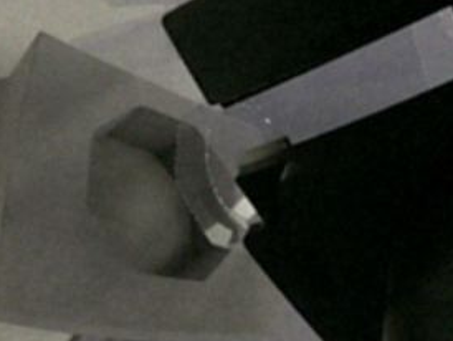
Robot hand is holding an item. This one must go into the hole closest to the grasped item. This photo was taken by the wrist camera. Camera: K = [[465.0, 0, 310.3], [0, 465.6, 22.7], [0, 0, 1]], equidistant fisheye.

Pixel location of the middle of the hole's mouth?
(169,191)
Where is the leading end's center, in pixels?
(234,172)
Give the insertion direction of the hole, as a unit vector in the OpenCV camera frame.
[-0.74, 0.54, 0.40]
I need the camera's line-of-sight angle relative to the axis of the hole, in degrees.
40°
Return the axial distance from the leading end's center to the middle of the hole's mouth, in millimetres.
23.2 mm
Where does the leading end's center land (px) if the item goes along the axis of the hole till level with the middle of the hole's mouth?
(198,191)
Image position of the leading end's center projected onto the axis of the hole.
(204,171)
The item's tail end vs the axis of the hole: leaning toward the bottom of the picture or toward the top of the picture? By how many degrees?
down, 10°
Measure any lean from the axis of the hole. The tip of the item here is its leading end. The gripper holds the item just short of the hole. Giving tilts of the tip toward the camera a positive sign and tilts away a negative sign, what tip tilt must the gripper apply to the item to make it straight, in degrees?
-3°
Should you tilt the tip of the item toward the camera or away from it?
away
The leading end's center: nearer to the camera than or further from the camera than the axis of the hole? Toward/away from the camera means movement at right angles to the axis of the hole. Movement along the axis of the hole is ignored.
further
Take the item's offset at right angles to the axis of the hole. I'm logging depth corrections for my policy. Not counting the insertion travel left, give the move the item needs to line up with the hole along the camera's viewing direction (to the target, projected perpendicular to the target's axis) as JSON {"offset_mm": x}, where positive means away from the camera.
{"offset_mm": -13.7}
